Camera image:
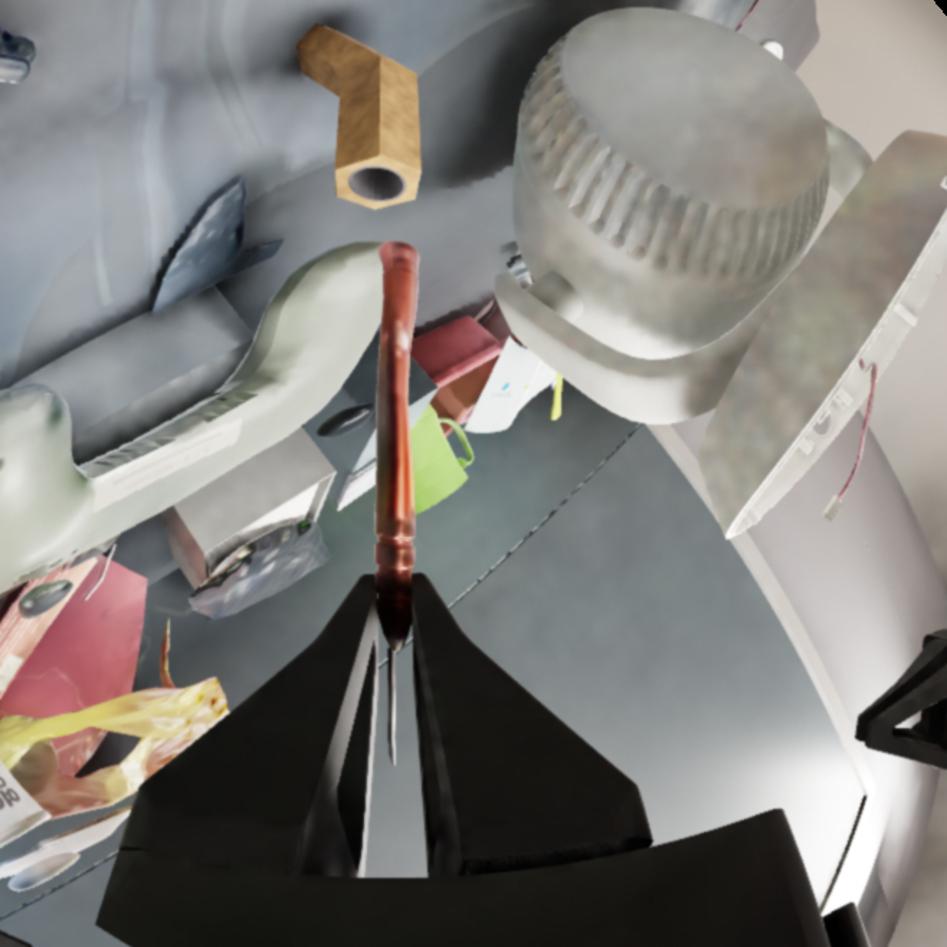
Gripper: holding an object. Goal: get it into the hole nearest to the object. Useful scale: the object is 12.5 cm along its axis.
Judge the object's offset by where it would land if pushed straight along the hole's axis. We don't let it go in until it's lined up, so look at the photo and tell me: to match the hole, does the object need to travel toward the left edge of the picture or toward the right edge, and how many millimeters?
Toward the left edge, 5.5 mm

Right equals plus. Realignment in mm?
-5.5 mm

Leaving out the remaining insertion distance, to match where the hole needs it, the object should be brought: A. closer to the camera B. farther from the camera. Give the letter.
A

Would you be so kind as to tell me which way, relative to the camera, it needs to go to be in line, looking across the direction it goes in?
Toward the camera

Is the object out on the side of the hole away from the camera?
Yes
